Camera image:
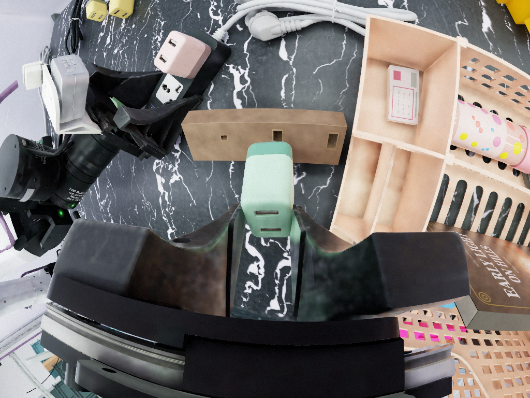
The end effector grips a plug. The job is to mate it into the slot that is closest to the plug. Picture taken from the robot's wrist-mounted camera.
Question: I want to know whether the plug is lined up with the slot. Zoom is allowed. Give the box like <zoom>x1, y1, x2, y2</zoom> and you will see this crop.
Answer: <zoom>230, 100, 340, 210</zoom>
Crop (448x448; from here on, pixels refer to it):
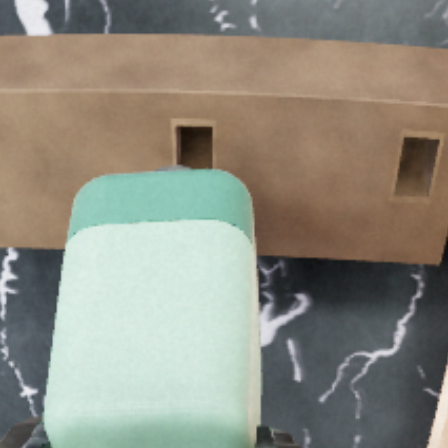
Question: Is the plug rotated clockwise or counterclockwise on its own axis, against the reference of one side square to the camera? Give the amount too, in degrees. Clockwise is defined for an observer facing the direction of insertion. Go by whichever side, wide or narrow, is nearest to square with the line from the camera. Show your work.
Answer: Across its leading end, its midline runs from [159, 197] to [195, 195]
Square to the camera, that would run from [159, 195] to [195, 197]
So it's rolled about 9° counterclockwise
So: counterclockwise, 9°
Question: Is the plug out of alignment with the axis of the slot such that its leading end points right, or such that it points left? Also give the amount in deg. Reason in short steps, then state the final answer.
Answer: Leading end at [177, 196]
50 mm back along its center line: [162, 432]
If it were straight, that would be at [152, 430]
The difference has a component of 9.5 px right
At about 7.11 px/mm, that's 9.5 / 7.11 = 1.3 mm
Its tail end leans asin(1.3 / 50) = 1° that way, so its leading end points left
So: left, 1°
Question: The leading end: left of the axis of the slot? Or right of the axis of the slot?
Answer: left
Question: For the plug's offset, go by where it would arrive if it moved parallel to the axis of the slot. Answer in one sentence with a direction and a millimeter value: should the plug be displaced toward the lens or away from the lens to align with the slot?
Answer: It should be displaced 8.3 mm away from the lens.
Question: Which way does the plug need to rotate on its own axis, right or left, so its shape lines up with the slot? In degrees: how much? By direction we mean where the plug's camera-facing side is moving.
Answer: right, 5°
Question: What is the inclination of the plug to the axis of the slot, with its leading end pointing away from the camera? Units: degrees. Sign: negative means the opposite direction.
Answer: 0
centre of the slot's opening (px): [194, 156]
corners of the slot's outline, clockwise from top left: [175, 125], [212, 126], [212, 186], [177, 184]
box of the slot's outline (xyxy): [175, 125, 212, 186]
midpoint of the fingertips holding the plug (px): [171, 419]
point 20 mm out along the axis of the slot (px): [188, 223]
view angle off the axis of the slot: 38°
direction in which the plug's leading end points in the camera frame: [0.07, -0.80, 0.59]
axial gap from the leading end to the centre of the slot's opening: 22.2 mm
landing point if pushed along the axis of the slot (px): [185, 121]
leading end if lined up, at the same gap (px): [187, 232]
